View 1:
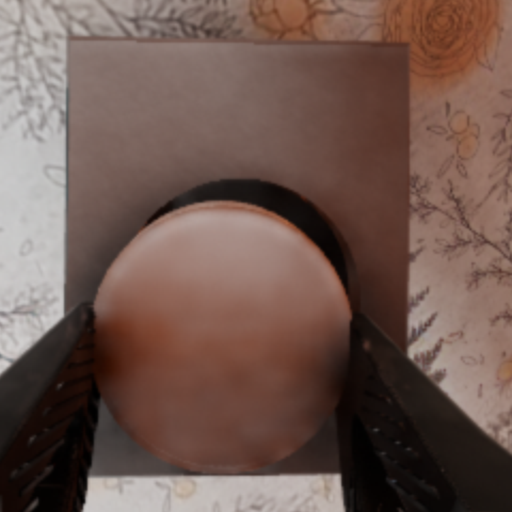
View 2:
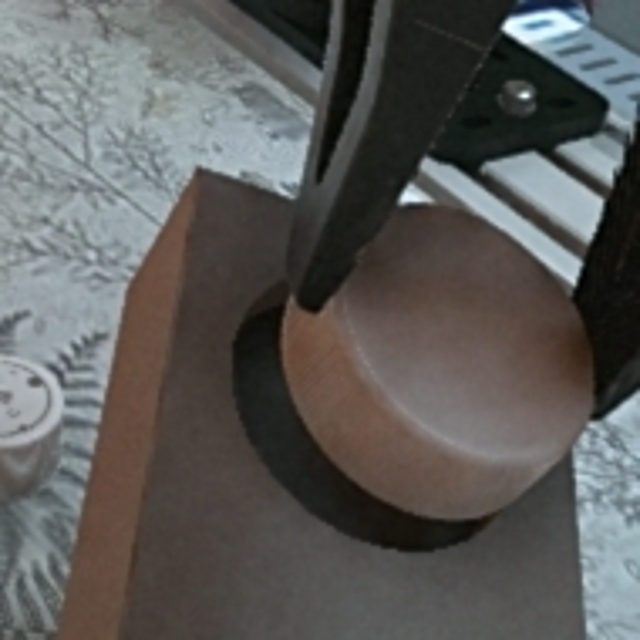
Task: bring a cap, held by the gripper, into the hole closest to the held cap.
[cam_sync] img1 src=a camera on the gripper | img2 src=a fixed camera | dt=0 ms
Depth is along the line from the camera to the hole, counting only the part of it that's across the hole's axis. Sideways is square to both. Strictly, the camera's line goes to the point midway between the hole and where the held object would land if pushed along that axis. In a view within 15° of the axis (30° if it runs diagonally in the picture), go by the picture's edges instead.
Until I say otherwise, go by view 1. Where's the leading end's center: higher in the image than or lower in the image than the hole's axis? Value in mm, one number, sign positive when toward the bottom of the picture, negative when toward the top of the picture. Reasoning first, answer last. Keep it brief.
Leading end at [221, 320], hole at [240, 300]
Gap along the axis ≈ 4.4 mm
Pushed straight in, it lands at [220, 313]
Its miss has a component of 13.4 px toward the bottom of the picture
Scale that way ≈ 5.81 px/mm
Offset = 13.4 / 5.81 = 2.3 mm
=> 2.3
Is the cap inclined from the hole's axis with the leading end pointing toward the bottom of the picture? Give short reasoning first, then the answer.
Leading end at [221, 320]
10 mm back along its center line: [221, 333]
If it were straight, that would be at [223, 336]
The difference has a component of 2.9 px toward the top of the picture
At about 6.71 px/mm, that's 2.9 / 6.71 = 0.4 mm
Its back end leans asin(0.4 / 10) = 2° that way, so its leading end points toward the bottom of the picture
=> yes
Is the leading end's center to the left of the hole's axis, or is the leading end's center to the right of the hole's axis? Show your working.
Leading end at [221, 320], hole at [240, 300]
Gap along the axis ≈ 4.4 mm
Pushed straight in, it lands at [220, 313]
Its miss has a component of 19.9 px to the left
Scale that way ≈ 5.79 px/mm
Offset = 19.9 / 5.79 = 3.4 mm
=> left
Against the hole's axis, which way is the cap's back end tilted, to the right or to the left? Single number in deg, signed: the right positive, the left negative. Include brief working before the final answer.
Leading end at [221, 320]
10 mm back along its center line: [221, 333]
If it were straight, that would be at [223, 336]
The difference has a component of 2.1 px to the left
At about 6.69 px/mm, that's 2.1 / 6.69 = 0.3 mm
Its back end leans asin(0.3 / 10) = 2° that way, so its leading end points to the right
=> -2
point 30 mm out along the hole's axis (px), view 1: [256, 351]
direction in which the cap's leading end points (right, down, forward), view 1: [-0.02, 0.05, 1.00]
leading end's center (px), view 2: [415, 376]
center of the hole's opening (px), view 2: [377, 400]
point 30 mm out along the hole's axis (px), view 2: [485, 276]
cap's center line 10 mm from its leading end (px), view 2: [452, 341]
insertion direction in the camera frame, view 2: [-0.35, 0.65, 0.67]
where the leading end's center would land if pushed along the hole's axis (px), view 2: [400, 393]
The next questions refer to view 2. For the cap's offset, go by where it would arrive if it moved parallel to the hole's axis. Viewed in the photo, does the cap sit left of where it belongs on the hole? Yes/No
No
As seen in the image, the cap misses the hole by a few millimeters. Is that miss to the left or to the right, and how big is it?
To the right, 1.7 mm
